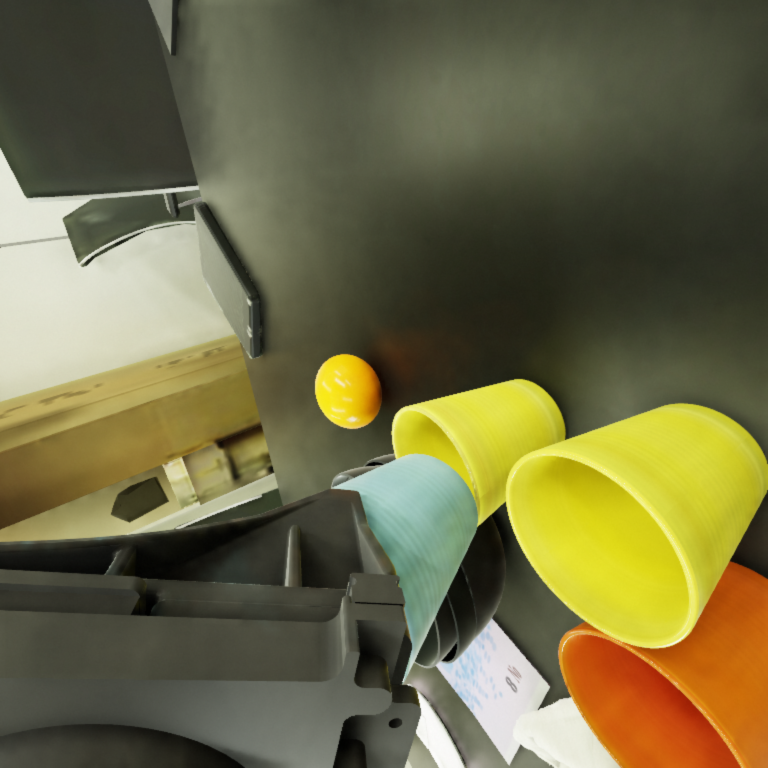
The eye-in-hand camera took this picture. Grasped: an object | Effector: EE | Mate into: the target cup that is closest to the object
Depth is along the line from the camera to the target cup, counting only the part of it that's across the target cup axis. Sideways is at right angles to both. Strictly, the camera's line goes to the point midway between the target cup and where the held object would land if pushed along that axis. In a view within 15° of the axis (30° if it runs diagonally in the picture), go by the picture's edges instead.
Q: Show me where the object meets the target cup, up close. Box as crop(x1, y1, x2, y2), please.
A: crop(280, 330, 560, 610)
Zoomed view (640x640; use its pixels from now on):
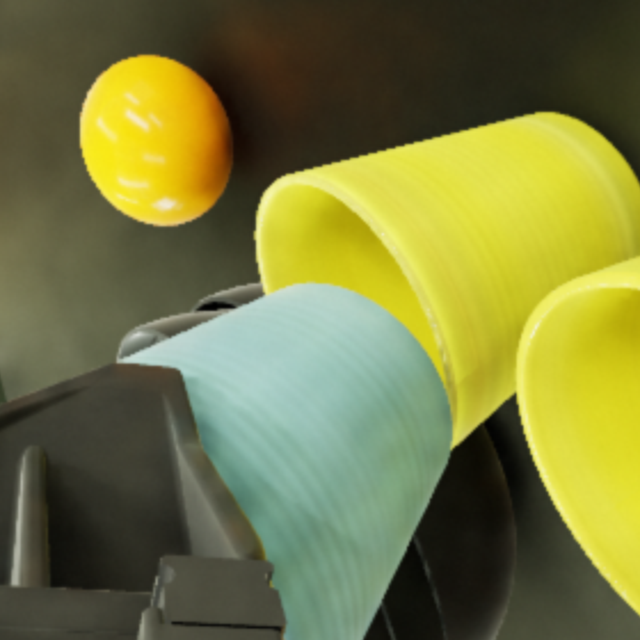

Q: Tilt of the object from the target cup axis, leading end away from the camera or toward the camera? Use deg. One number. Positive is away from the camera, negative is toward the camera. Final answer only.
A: 22
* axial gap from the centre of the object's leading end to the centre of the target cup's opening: 13.9 mm
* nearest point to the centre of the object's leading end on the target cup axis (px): [298, 345]
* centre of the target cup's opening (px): [343, 322]
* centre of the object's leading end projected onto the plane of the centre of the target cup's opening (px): [390, 365]

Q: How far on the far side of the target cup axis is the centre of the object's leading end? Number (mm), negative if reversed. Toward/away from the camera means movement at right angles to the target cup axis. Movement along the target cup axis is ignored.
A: -11.0

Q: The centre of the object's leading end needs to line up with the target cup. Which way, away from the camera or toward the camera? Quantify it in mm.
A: 11.0 mm away
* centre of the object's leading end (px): [344, 391]
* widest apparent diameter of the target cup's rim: 304 px
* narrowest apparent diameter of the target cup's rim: 135 px
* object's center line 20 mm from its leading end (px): [298, 436]

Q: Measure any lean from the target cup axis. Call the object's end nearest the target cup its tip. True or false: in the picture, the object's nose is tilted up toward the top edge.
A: True
